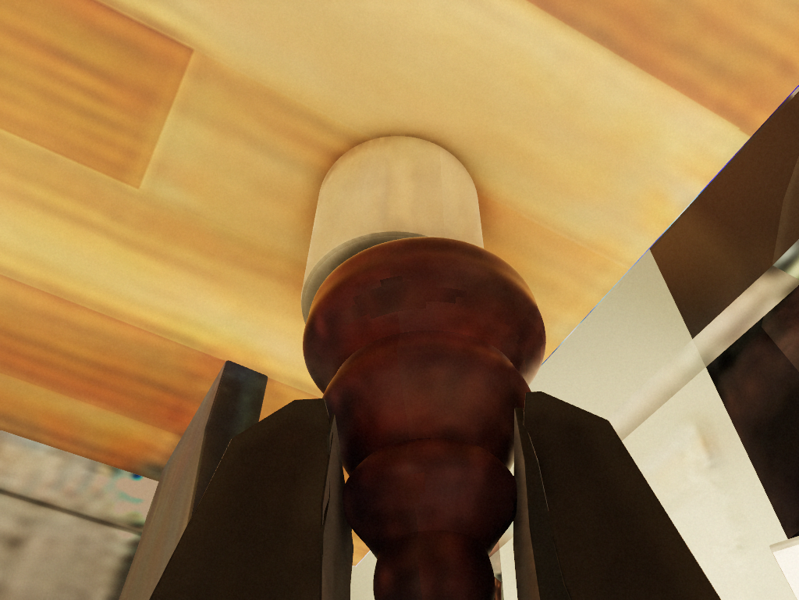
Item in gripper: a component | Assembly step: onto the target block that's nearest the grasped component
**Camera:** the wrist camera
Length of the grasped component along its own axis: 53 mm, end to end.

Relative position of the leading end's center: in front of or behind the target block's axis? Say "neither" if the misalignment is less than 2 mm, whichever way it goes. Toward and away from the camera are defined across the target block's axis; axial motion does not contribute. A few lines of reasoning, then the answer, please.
Leading end at x=422, y=308, target block at x=395, y=312
Gap along the axis ≈ 2.2 mm
Pushed straight on, it lands at x=422, y=298
Its miss has a component of 13.7 px toward the viewer
Scale that way ≈ 5.22 px/mm
Offset = 13.7 / 5.22 = 2.6 mm
Answer: in front
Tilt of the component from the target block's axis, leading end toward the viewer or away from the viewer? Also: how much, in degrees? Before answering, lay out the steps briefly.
If it were straight, the component would be seen about 39° from end-on
It's seen about 46° from end-on
Its back end leans 46 - 39 = 7° away from the viewer, so its leading end points toward the viewer
Answer: toward, 7 degrees
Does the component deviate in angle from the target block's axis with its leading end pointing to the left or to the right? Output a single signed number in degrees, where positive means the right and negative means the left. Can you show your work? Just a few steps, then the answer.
Leading end at x=422, y=308
30 mm back along its center line: x=430, y=491
If it were straight, that would be at x=424, y=472
The difference has a component of 6.1 px to the right
At about 8.52 px/mm, that's 6.1 / 8.52 = 0.7 mm
Its back end leans asin(0.7 / 30) = 1° that way, so its leading end points to the left
Answer: -1
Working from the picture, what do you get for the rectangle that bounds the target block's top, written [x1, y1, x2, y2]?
[299, 233, 489, 380]
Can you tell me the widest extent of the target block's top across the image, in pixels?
190 px
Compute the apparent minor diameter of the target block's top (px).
146 px
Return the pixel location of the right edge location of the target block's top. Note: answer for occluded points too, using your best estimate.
x=491, y=313
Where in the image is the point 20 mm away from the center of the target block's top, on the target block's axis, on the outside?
x=392, y=410
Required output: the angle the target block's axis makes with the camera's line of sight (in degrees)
40 degrees
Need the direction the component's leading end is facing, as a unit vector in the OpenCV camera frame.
[-0.01, -0.72, 0.70]
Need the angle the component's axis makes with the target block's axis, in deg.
7 degrees
